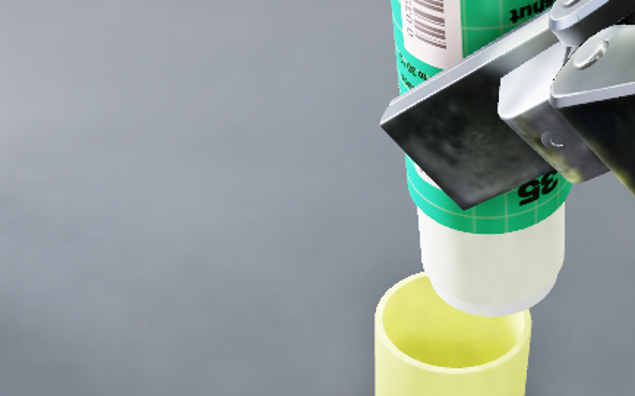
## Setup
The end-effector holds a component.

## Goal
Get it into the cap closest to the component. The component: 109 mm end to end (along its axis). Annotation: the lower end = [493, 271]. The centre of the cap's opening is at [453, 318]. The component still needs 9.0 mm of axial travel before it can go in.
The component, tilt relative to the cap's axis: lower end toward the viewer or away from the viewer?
away

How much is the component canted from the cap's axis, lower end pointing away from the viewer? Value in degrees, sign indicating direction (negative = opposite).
6

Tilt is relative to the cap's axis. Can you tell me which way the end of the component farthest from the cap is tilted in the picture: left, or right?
Left

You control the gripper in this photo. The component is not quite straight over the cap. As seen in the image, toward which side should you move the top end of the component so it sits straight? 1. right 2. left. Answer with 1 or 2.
1

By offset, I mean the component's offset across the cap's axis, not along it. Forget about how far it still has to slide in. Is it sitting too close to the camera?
No

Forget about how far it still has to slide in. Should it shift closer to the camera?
Yes
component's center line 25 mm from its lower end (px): [490, 175]
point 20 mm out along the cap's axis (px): [457, 239]
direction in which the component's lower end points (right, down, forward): [0.04, 0.68, 0.73]
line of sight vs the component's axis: 44°
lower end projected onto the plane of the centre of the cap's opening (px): [491, 306]
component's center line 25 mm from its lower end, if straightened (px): [500, 166]
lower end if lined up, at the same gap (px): [455, 283]
